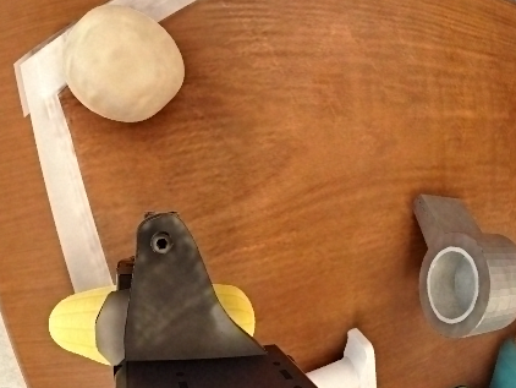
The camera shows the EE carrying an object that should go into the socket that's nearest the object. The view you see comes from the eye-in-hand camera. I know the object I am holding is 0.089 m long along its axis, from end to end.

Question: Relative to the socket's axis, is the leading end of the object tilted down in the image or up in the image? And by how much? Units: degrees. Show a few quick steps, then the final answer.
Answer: Leading end at (254, 320)
50 mm back along its center line: (133, 324)
If it were straight, that would be at (129, 319)
The difference has a component of 6.0 px down in the image
At about 2.46 px/mm, that's 6.0 / 2.46 = 2.4 mm
Its back end leans asin(2.4 / 50) = 3° that way, so its leading end points up in the image
=> up, 3°
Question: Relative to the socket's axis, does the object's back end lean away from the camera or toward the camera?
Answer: away
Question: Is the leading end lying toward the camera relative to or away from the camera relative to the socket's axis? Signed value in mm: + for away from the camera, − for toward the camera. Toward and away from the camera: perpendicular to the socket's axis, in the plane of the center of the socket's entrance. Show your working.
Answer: Leading end at (254, 320), socket at (451, 285)
Gap along the axis ≈ 106.3 mm
Pushed straight in, it lands at (442, 307)
Its miss has a component of 9.7 px away from the camera
Scale that way ≈ 1.31 px/mm
Offset = 9.7 / 1.31 = 7.4 mm
=> +7.4
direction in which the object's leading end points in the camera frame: [0.99, -0.06, -0.11]
